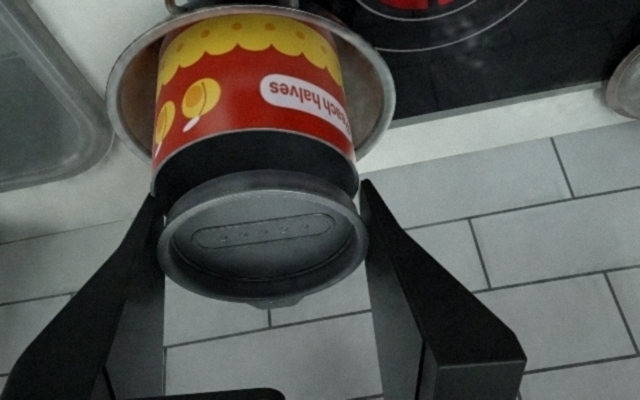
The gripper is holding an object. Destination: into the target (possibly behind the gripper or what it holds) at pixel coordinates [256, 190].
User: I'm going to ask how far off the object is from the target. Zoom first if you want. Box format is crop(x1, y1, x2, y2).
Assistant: crop(90, 0, 460, 370)
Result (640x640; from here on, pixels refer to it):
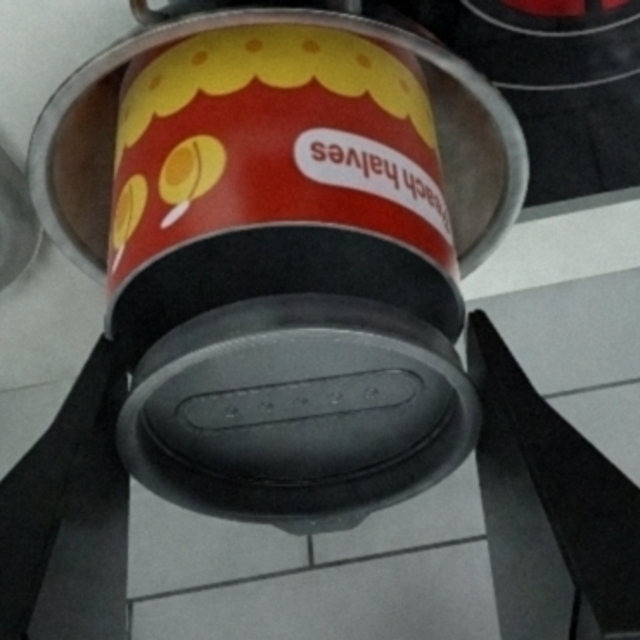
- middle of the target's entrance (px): (288, 330)
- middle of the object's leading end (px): (300, 395)
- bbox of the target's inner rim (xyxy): [111, 223, 457, 412]
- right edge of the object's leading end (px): (464, 385)
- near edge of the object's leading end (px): (293, 289)
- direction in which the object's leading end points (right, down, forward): [-0.10, -0.80, 0.59]
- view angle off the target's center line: 57 degrees
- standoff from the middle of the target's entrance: 9.0 mm
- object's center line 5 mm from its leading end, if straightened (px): (301, 419)
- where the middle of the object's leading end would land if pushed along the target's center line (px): (297, 353)

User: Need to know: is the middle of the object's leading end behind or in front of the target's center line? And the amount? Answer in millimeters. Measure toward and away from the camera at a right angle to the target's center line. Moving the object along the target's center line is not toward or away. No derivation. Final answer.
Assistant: 8.3 mm behind

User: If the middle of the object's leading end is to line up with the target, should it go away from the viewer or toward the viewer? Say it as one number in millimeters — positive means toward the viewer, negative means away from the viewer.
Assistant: 8.3
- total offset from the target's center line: 8.4 mm
